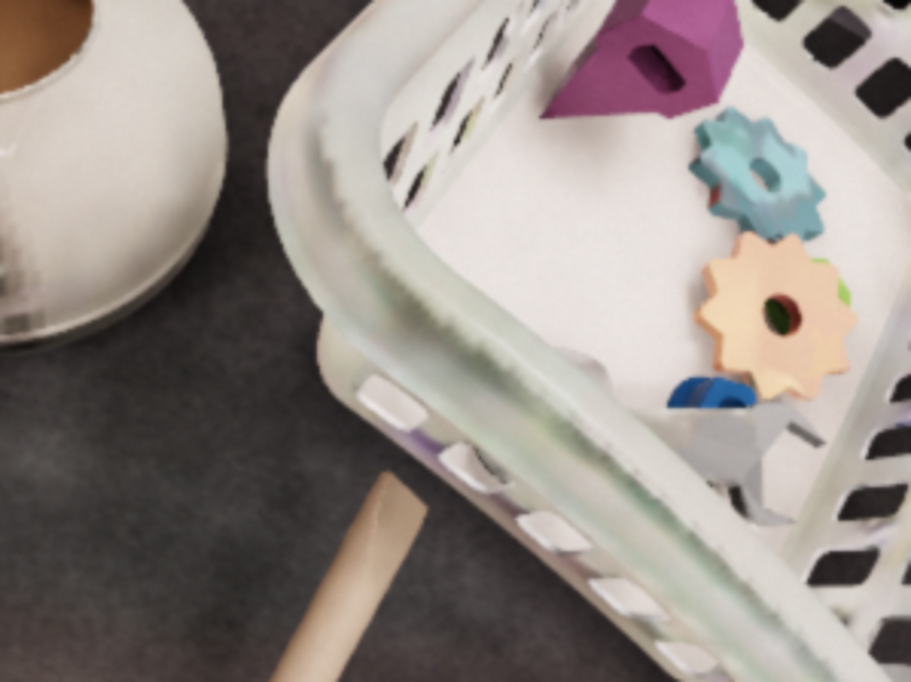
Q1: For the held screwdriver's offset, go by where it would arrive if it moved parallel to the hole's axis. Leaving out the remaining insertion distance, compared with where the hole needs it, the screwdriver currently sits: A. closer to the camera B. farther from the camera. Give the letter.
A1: B

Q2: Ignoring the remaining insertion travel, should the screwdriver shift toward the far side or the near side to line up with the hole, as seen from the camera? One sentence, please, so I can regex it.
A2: It should shift toward the near side.

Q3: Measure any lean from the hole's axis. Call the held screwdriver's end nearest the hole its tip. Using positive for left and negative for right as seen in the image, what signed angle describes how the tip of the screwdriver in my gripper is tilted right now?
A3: 2°

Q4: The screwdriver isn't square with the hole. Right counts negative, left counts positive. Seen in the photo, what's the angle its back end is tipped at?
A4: -2°

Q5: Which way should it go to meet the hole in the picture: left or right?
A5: Right

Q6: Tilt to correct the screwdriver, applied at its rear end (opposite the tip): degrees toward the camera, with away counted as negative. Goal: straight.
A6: -5°

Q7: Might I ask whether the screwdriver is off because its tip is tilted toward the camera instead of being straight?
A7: No

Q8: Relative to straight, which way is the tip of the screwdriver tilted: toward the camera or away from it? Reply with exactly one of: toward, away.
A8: away
